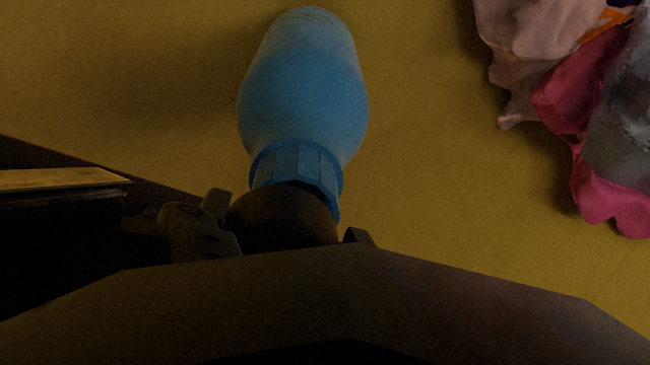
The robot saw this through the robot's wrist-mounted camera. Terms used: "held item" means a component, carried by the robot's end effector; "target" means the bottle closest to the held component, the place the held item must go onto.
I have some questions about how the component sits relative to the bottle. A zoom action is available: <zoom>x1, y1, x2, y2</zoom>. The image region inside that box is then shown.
<zoom>160, 110, 380, 330</zoom>
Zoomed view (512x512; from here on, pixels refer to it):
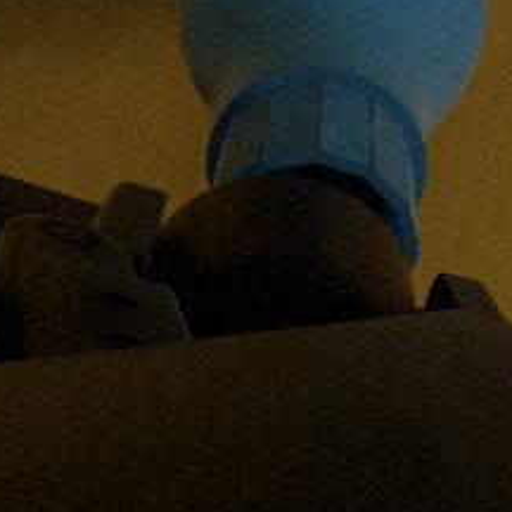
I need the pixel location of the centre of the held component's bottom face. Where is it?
(276, 301)
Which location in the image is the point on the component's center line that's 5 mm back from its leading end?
(274, 318)
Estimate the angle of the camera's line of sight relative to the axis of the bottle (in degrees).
31
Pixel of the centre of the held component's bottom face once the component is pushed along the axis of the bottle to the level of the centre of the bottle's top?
(282, 243)
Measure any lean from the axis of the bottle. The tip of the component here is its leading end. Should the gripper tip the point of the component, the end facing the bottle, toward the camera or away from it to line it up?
Toward the camera
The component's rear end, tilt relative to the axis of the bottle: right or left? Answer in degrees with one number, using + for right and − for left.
0
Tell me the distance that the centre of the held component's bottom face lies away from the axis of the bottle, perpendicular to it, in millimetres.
4
